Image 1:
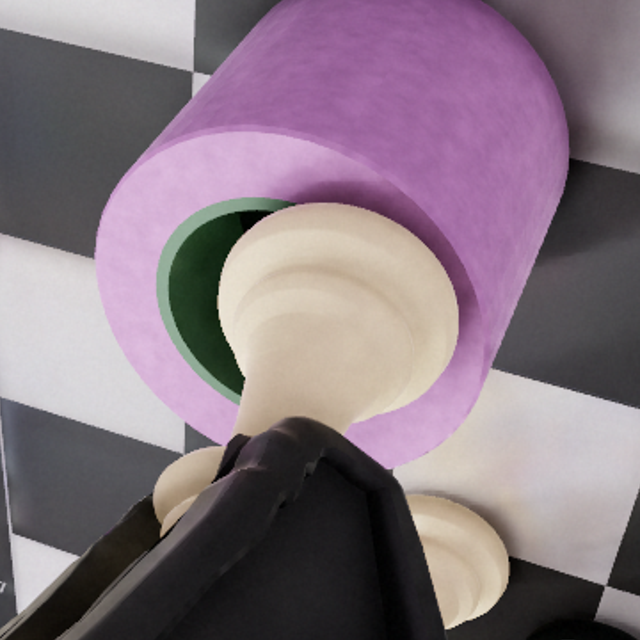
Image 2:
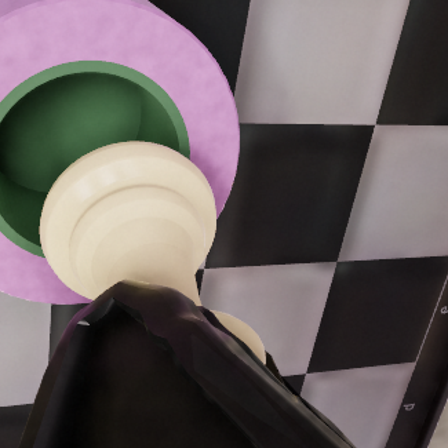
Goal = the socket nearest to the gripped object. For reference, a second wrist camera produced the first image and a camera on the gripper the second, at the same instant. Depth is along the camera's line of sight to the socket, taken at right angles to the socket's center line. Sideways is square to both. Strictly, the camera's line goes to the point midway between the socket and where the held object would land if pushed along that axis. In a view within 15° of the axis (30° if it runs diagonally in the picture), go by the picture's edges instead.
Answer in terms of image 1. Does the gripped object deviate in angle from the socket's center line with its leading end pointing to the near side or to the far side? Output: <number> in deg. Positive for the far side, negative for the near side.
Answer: -1.0
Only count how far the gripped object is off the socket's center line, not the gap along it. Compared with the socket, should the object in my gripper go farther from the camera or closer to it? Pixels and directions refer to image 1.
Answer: It should go farther from the camera.
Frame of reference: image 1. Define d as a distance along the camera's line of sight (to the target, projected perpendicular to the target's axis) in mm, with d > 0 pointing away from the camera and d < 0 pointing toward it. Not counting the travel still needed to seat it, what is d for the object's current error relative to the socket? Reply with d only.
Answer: -7.9
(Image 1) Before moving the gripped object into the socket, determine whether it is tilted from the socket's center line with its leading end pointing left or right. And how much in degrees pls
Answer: Left, 4.4°
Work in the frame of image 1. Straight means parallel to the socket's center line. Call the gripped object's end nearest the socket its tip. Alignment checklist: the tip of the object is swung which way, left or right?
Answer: left
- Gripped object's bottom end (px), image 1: x=341, y=300
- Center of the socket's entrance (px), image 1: x=281, y=318
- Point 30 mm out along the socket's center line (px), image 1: x=170, y=496
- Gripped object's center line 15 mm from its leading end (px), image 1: x=301, y=393
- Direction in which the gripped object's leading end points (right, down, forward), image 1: [0.33, -0.66, 0.68]
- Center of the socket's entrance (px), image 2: x=87, y=168
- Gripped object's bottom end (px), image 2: x=126, y=217
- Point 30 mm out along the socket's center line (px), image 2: x=145, y=284
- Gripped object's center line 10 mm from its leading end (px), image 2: x=141, y=256
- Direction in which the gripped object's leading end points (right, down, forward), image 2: [-0.23, -0.55, 0.80]
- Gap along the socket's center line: 1.7 mm
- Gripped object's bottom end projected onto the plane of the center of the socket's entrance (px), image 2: x=123, y=212
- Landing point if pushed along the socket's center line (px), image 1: x=346, y=291
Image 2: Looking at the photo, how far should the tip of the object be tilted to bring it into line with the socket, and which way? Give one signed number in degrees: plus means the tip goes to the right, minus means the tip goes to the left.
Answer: -4.0°
